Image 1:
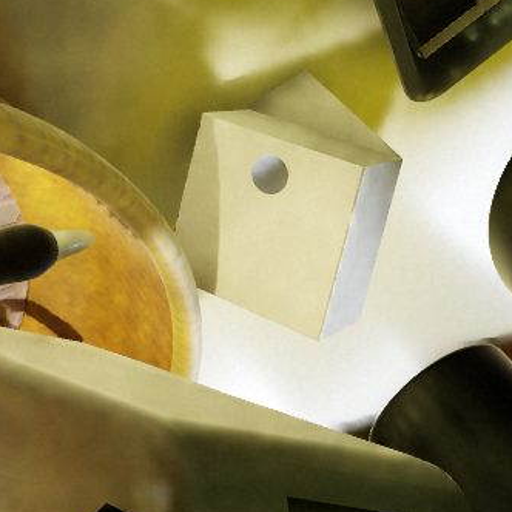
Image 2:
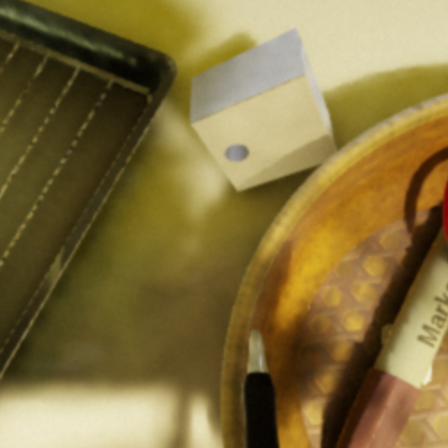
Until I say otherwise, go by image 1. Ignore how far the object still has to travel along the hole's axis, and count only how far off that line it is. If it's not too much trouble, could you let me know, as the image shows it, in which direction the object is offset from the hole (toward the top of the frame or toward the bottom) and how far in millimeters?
Toward the bottom of the frame, 6.3 mm
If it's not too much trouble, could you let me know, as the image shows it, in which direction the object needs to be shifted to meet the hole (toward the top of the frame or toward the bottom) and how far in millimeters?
Toward the top of the frame, 6.3 mm
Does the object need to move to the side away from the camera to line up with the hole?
Yes
